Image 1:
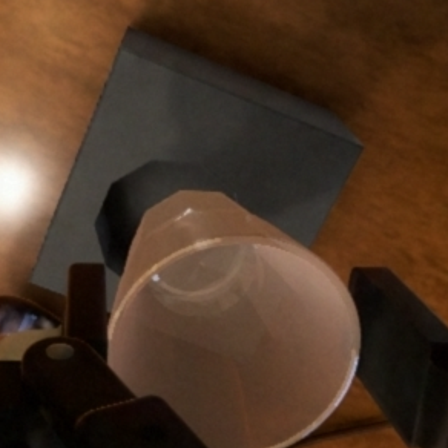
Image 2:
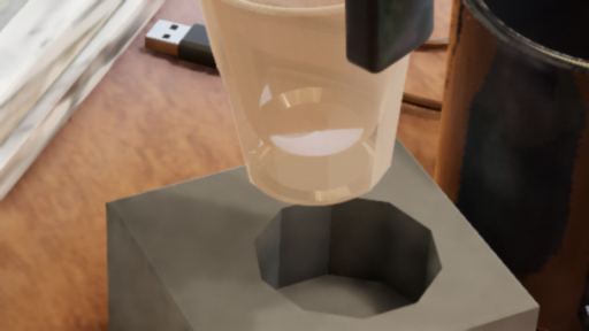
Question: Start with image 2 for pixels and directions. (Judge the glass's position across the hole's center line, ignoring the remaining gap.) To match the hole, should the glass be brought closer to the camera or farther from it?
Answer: Farther

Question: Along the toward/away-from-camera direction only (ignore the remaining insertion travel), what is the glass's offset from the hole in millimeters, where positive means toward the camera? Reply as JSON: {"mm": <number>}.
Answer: {"mm": 1}

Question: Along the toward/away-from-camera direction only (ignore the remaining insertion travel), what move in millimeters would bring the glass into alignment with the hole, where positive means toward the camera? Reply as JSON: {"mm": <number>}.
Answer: {"mm": -1}

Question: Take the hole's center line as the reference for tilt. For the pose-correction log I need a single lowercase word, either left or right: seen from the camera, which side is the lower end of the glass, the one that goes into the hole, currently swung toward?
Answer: right

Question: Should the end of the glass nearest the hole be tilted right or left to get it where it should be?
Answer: left

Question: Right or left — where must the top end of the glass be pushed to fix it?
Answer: It must be pushed to the right.

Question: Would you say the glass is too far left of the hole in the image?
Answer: Yes

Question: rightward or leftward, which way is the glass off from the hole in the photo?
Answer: leftward

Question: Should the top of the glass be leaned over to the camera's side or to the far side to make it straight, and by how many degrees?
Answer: To the camera's side, 3 degrees.

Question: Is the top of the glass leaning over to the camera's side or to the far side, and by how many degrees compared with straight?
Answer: To the far side, 3 degrees.

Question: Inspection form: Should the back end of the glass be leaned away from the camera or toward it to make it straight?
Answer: The back end should be leaned 3° toward the camera.
